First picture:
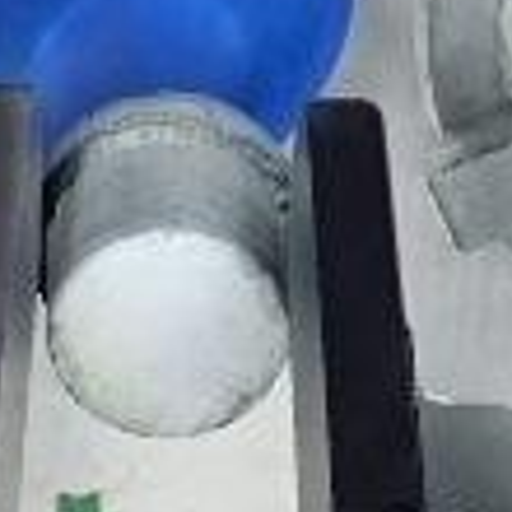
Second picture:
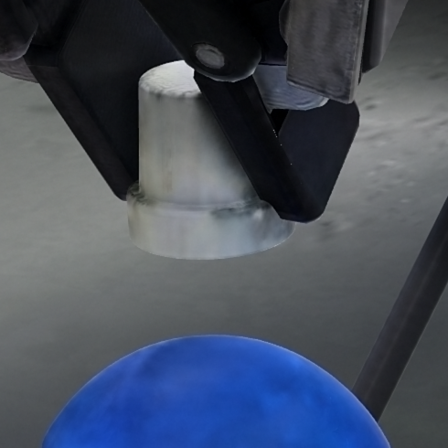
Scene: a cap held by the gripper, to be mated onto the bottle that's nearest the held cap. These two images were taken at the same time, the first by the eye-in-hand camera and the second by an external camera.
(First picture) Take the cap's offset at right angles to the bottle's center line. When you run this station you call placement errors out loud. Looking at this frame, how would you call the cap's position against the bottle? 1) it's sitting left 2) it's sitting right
2
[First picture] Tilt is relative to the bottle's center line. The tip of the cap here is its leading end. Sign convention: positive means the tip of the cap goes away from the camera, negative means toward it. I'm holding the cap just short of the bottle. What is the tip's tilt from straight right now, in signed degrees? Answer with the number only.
3.6
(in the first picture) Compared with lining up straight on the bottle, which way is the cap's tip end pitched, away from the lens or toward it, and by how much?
Away from the lens, 3.6°
